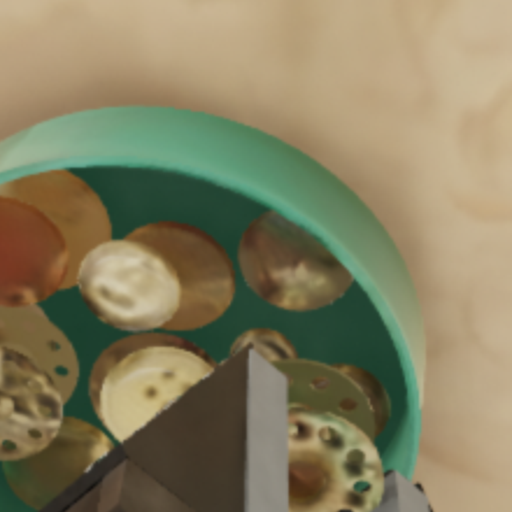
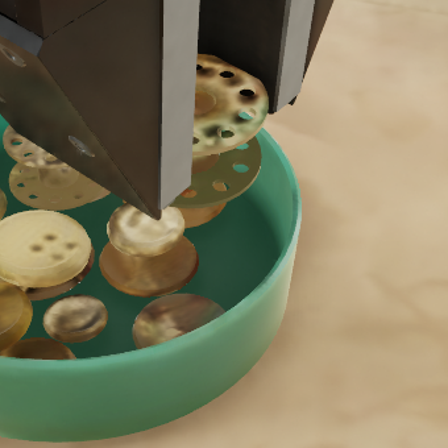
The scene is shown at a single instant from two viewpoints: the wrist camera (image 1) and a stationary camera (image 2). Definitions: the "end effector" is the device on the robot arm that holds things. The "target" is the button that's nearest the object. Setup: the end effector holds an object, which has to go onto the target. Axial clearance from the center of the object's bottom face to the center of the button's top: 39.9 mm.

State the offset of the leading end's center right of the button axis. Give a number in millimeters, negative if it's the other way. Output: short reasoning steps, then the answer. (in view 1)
Leading end at (295, 426), button at (296, 262)
Gap along the axis ≈ 39.9 mm
Pushed straight on, it lands at (327, 265)
Its miss has a component of 31.4 px right
Scale that way ≈ 6.72 px/mm
Offset = 31.4 / 6.72 = 4.7 mm
Final answer: 4.7
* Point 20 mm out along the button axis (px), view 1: (278, 336)
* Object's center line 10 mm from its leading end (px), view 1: (296, 475)
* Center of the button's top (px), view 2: (183, 326)
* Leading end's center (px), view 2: (190, 157)
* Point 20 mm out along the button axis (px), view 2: (185, 240)
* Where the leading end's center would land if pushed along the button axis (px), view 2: (185, 346)
